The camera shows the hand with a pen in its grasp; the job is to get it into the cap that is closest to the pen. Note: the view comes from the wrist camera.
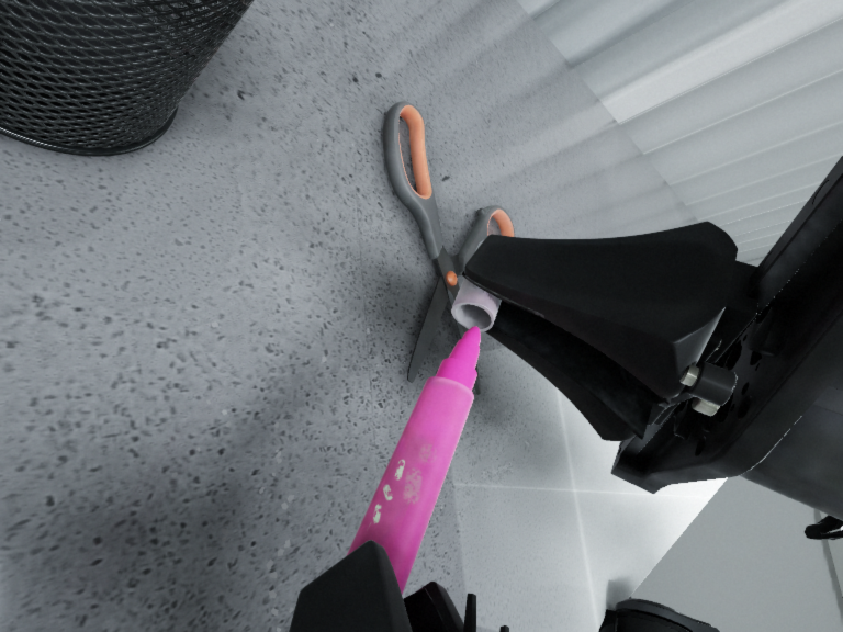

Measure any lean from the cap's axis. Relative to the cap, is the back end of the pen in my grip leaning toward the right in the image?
No
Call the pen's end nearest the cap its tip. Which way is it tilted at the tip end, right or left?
right
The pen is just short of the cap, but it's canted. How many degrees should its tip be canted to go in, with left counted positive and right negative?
+2°
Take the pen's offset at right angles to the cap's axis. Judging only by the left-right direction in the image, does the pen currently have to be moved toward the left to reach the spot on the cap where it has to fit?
Yes
